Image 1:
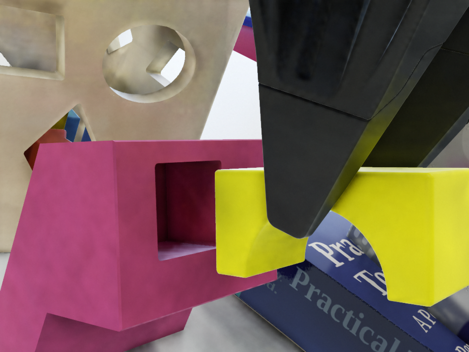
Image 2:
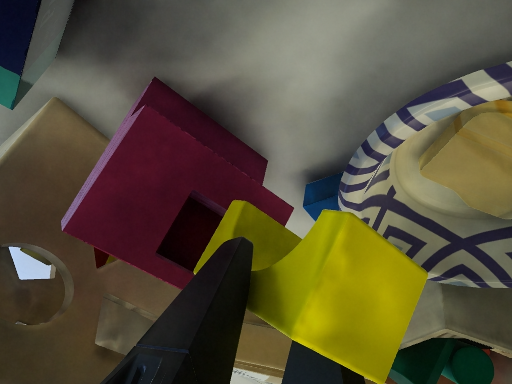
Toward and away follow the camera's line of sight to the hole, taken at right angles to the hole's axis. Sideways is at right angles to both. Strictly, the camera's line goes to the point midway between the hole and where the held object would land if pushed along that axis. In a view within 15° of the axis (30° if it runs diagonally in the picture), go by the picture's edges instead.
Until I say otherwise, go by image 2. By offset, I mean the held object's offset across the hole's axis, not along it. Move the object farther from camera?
No

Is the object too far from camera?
Yes

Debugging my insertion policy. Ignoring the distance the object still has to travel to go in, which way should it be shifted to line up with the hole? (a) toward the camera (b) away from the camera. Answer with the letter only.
a
